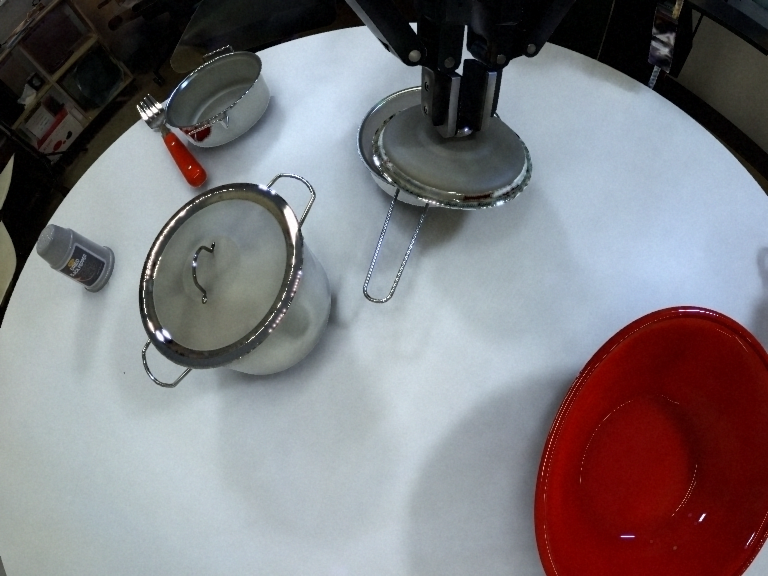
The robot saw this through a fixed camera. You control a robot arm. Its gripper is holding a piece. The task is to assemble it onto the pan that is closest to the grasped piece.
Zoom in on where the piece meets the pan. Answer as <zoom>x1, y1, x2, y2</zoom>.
<zoom>250, 0, 640, 390</zoom>
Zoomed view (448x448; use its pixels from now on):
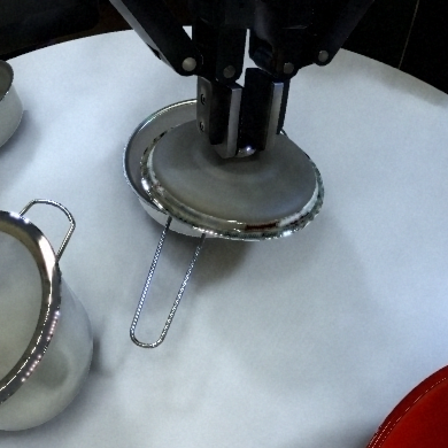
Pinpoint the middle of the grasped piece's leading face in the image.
(234, 170)
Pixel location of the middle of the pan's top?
(207, 151)
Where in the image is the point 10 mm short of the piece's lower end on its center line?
(236, 155)
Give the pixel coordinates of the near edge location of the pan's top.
(207, 222)
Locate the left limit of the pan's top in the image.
(122, 155)
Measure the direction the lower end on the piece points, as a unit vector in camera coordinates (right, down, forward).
[-0.01, 0.48, 0.88]
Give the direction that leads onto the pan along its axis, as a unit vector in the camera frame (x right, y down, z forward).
[0.15, 0.33, 0.93]
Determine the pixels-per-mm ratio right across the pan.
1.8
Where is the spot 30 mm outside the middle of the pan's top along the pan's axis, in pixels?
(204, 113)
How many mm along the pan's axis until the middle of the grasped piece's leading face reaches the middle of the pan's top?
13.2 mm
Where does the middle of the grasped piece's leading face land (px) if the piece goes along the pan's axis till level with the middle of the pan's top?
(233, 186)
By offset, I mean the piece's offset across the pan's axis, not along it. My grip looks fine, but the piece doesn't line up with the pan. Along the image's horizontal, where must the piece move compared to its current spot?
To the left of it.
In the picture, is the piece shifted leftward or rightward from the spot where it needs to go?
It's shifted rightward.
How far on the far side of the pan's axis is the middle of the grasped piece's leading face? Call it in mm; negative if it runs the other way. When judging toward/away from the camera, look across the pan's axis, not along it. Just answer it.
-26.5
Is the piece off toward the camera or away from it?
toward
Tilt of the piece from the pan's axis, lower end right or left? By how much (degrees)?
8.0° left
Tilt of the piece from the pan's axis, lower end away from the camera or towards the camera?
towards
